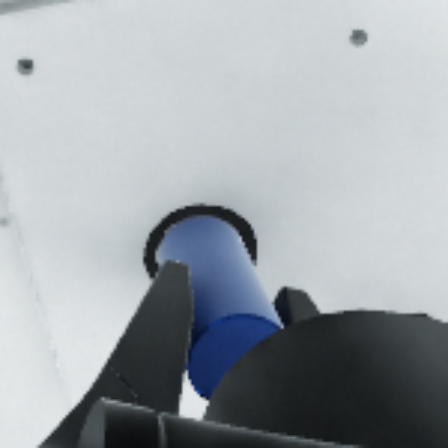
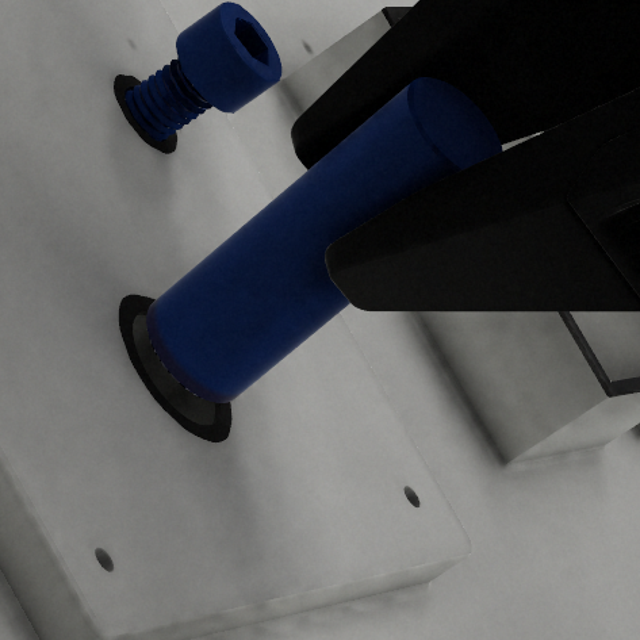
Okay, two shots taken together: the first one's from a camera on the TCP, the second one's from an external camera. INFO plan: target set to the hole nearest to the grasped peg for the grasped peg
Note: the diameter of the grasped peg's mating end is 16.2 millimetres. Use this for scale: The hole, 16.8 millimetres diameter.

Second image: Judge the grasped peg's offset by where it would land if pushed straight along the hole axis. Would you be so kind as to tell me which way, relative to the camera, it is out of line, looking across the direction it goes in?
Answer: Toward the camera
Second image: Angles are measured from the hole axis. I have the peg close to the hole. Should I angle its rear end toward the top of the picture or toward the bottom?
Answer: Bottom
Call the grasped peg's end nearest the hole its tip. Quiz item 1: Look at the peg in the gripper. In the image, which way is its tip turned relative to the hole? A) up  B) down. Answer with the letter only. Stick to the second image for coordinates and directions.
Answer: B
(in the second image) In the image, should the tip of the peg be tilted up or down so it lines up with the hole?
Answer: up
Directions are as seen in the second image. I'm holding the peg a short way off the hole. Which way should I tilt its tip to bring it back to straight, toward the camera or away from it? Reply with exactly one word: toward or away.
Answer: toward
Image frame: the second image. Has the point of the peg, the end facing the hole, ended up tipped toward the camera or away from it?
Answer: Away from it
